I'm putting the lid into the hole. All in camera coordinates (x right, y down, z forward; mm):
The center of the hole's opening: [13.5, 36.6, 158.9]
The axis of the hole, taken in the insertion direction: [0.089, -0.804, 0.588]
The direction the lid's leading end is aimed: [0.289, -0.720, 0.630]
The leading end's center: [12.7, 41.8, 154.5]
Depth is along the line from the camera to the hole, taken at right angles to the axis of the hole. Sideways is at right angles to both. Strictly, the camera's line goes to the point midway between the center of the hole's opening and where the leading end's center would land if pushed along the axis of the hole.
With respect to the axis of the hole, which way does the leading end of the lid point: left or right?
right
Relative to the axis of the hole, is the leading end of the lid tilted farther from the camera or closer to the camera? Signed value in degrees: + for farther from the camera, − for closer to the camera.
+6
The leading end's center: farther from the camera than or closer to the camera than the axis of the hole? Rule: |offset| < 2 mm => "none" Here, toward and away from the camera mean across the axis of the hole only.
none
